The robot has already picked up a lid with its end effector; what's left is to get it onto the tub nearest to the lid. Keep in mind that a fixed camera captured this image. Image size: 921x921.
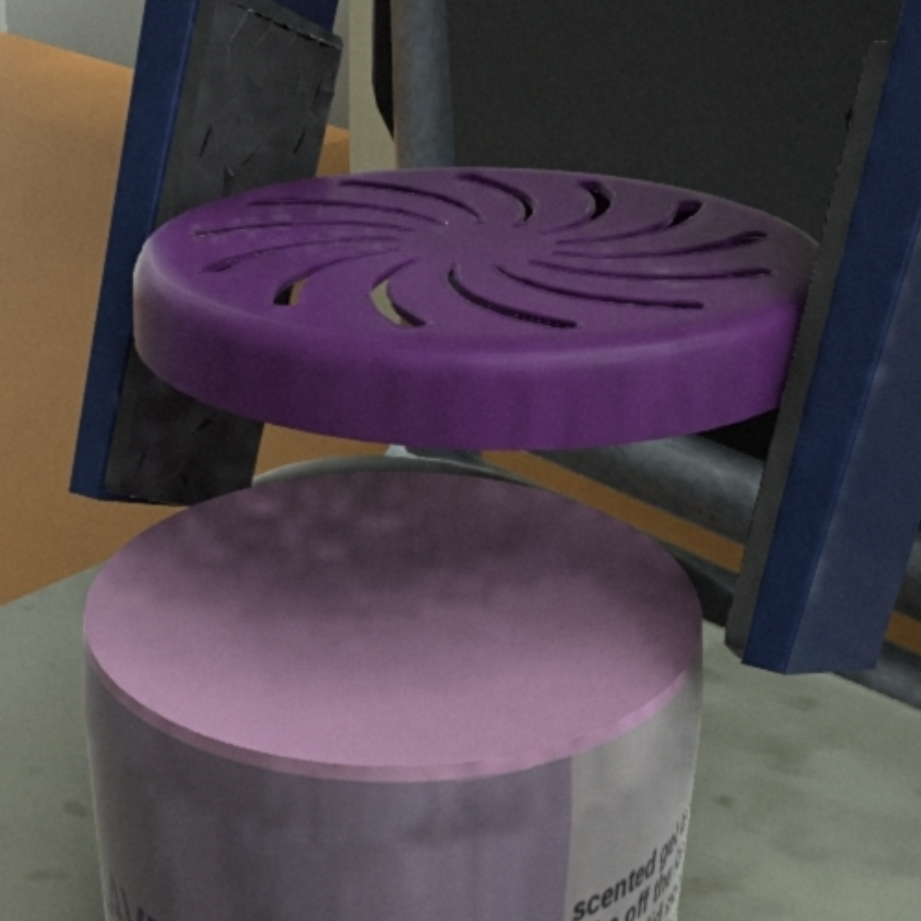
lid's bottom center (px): (471, 331)
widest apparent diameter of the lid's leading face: 695 px
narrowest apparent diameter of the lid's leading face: 208 px
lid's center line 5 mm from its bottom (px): (474, 278)
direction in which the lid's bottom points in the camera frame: [0.04, 0.90, 0.43]
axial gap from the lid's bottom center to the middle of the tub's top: 22.0 mm
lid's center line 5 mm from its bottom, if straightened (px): (473, 280)
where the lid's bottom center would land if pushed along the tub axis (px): (466, 543)

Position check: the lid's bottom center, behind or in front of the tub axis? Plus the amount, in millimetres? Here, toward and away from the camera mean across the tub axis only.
12.0 mm behind

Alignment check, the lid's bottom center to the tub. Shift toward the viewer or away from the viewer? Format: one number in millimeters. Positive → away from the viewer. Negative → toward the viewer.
-12.0

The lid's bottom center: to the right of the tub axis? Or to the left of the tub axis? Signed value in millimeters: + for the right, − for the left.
7.4

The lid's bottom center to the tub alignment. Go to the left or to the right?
left

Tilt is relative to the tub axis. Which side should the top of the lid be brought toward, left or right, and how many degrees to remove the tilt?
Left, 1.6°

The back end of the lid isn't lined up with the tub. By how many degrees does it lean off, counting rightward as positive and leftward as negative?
+1.6°

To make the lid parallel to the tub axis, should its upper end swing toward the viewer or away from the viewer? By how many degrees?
4.3 deg toward

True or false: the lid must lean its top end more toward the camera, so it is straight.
True
